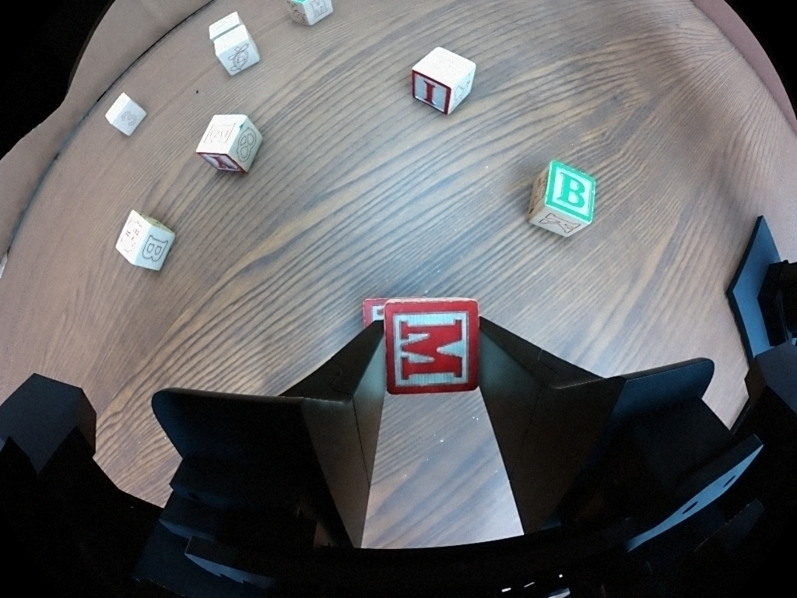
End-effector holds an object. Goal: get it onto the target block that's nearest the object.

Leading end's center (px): [425, 334]
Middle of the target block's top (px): [396, 330]
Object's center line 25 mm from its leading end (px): [431, 345]
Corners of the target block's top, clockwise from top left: [362, 298], [427, 295], [430, 361], [365, 363]
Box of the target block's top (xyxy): [362, 295, 430, 363]
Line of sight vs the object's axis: 9°
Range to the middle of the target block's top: 14.2 cm
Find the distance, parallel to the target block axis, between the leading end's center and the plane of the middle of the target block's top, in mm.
Unclear from nearly end-on: probably 9 to 24 mm. A side view would settle it.
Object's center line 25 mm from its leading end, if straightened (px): [428, 337]
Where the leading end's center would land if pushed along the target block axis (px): [423, 333]
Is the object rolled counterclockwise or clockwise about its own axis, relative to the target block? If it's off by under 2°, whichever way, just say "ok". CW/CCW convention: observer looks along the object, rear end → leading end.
ok
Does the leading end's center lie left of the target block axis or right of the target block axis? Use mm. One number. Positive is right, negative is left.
12.4
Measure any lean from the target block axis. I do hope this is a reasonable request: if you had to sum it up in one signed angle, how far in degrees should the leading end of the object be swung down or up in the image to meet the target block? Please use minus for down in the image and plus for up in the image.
-6°
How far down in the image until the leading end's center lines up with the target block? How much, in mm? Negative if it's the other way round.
-1.7
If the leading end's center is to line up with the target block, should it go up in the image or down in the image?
Up
